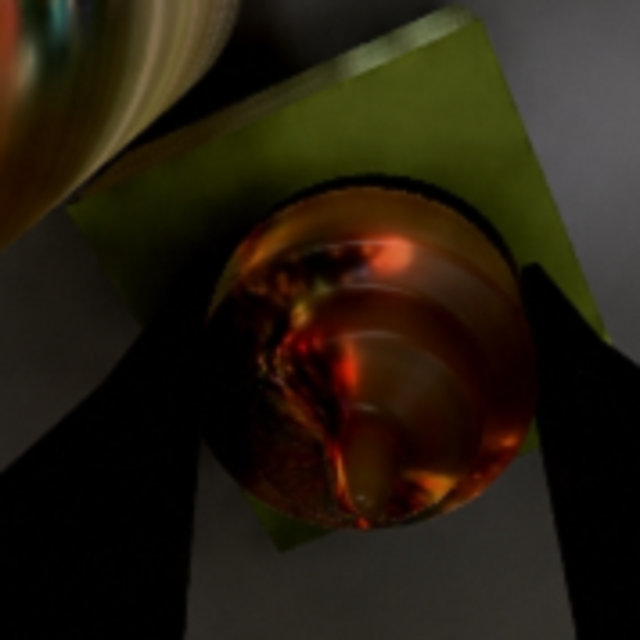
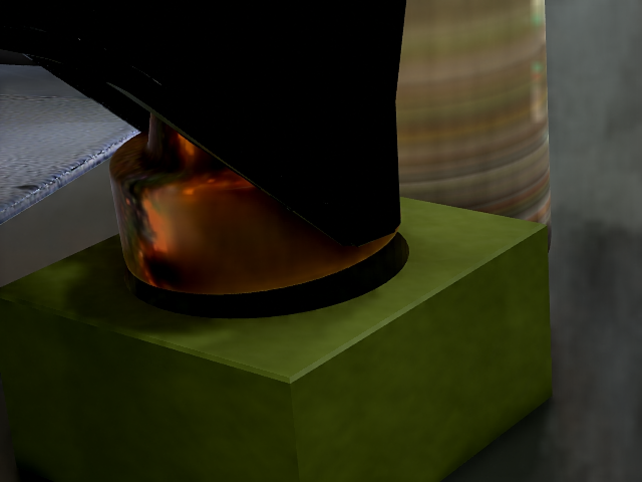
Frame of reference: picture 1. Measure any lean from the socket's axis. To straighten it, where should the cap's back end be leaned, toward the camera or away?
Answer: It should be leaned toward the camera.
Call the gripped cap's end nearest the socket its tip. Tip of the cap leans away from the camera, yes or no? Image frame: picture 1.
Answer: No
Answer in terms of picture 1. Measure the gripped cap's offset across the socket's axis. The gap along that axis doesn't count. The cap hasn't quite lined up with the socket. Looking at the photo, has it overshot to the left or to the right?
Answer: It has overshot to the left.
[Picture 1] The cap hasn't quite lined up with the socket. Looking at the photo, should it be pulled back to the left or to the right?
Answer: It should be pulled back to the right.
